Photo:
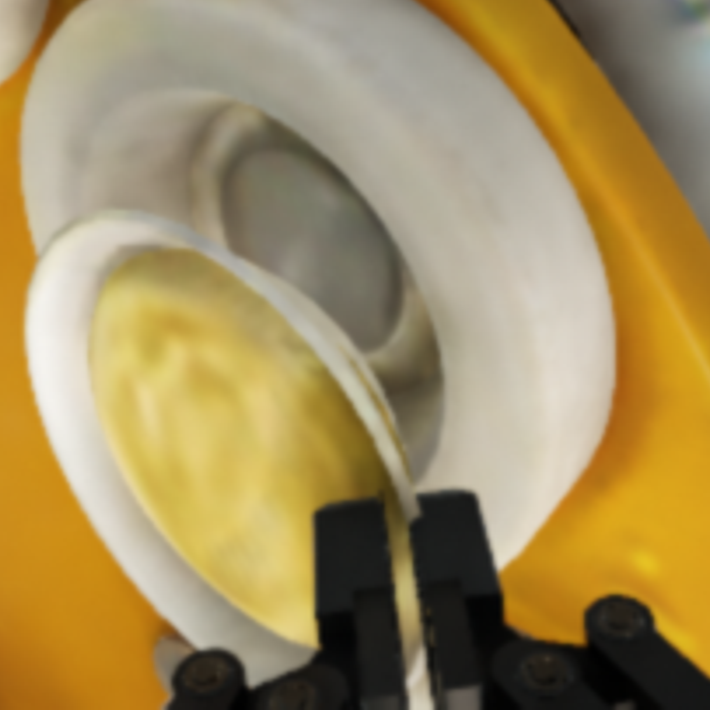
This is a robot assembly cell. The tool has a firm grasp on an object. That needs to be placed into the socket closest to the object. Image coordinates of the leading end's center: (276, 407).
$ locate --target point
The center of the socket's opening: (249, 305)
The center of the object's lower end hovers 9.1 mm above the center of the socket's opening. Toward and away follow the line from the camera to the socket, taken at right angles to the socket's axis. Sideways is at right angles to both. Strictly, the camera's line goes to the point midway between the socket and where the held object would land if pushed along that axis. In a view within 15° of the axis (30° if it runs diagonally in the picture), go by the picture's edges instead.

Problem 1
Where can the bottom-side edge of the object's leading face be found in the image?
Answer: (383, 555)
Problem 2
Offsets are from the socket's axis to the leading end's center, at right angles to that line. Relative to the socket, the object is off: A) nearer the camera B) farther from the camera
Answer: A
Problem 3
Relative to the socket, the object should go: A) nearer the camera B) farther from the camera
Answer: B
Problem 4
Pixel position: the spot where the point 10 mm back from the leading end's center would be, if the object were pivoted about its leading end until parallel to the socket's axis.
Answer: (229, 448)
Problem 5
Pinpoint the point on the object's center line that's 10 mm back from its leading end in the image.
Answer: (228, 447)
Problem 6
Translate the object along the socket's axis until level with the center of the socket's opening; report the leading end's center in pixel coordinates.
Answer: (316, 372)
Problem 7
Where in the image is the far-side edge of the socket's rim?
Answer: (155, 387)
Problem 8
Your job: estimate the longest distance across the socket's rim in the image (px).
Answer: 474 px
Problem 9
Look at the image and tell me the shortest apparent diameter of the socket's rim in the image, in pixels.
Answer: 277 px
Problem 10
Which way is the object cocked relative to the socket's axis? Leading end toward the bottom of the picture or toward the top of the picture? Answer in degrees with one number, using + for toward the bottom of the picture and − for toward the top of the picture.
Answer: 1
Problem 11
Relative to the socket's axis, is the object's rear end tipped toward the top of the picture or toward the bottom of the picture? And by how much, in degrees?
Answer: up, 1°
